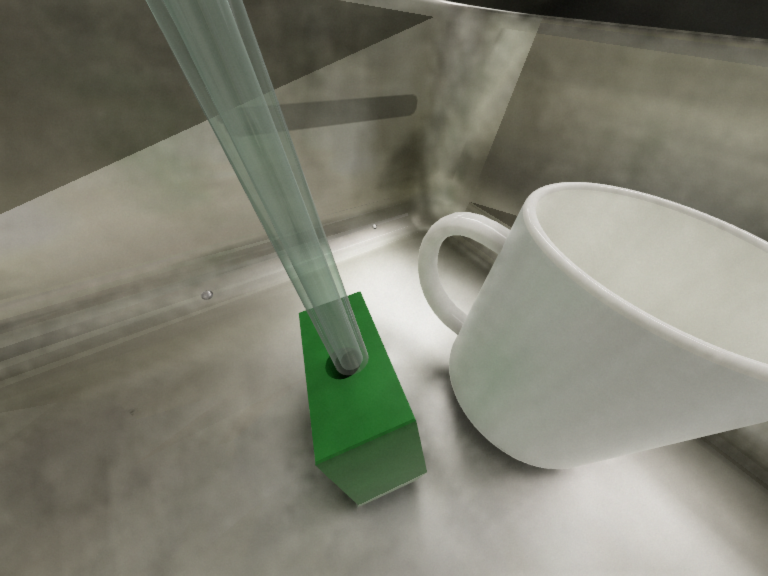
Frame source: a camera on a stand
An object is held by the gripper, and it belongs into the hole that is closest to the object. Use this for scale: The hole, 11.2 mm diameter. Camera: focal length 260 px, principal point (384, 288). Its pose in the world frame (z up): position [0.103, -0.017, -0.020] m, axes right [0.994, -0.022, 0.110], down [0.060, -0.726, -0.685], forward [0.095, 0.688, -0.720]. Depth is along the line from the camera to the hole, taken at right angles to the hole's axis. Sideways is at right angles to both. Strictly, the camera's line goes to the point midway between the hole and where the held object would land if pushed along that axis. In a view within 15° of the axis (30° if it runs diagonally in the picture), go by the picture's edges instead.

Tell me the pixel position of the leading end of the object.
(351, 359)
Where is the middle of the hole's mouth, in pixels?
(343, 362)
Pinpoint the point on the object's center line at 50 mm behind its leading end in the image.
(277, 187)
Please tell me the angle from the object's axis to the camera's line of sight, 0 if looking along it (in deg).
38.0 degrees
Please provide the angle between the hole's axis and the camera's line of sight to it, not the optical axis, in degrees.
38.1 degrees
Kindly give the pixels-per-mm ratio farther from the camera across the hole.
2.6
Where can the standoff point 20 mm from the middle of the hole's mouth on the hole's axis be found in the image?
(322, 318)
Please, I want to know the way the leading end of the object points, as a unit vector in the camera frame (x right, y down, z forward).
[0.17, 0.75, 0.64]
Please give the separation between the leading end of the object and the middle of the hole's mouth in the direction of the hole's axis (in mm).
3.8 mm
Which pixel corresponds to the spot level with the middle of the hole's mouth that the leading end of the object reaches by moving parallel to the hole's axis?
(354, 367)
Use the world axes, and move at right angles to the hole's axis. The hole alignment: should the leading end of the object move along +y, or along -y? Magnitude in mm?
+y, 2.0 mm
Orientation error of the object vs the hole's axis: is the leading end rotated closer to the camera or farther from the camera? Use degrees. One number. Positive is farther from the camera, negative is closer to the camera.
-0.3
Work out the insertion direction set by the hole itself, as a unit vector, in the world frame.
[0.27, -0.11, -0.96]
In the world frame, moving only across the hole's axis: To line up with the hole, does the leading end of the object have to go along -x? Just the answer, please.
yes
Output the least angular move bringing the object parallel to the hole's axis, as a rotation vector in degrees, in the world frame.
[0, 0, 0]
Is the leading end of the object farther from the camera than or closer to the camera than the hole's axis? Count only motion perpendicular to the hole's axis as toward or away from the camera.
closer
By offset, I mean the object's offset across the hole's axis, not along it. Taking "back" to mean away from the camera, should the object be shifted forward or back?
back
